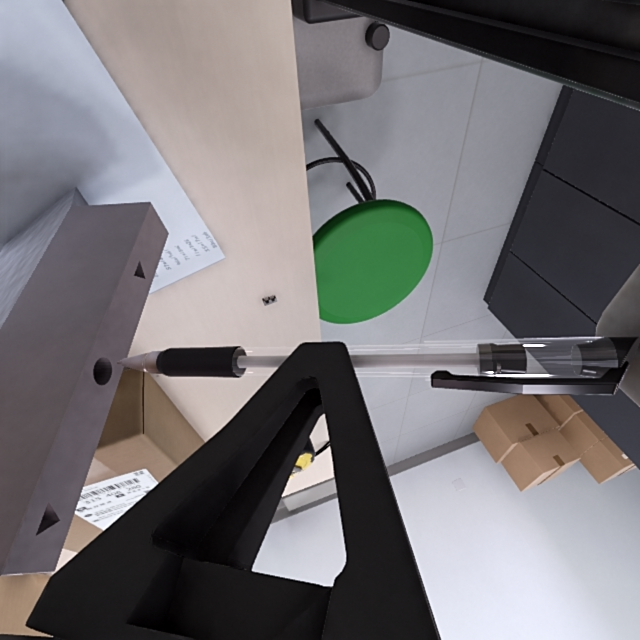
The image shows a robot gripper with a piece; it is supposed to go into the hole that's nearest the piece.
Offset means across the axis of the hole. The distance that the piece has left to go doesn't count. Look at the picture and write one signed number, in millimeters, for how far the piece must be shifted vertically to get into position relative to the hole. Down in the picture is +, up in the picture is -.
+3.3 mm
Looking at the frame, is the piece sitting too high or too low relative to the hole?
Too high
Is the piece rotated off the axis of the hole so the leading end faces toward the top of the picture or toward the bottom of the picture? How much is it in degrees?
up, 1.2°
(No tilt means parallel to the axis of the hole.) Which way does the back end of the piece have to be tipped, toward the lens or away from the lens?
Away from the lens
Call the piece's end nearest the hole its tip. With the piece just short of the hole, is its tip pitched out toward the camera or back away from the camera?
Back away from the camera
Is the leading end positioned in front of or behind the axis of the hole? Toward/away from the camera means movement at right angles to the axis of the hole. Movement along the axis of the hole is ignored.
in front
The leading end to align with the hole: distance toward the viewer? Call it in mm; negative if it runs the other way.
-7.1
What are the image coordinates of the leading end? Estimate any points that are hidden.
(117, 362)
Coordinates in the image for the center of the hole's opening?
(103, 371)
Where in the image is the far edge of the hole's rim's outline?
(112, 370)
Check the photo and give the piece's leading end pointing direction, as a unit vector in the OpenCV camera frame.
[-0.95, 0.04, 0.31]
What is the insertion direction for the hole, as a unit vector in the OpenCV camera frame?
[-1.00, 0.03, 0.08]
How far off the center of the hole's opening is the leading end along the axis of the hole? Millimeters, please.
10.9 mm
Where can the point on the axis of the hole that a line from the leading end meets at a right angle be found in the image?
(128, 370)
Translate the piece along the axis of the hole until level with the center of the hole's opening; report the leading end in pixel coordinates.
(90, 363)
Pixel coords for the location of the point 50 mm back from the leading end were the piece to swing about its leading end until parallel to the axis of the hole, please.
(245, 359)
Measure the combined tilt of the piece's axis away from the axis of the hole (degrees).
13.7°
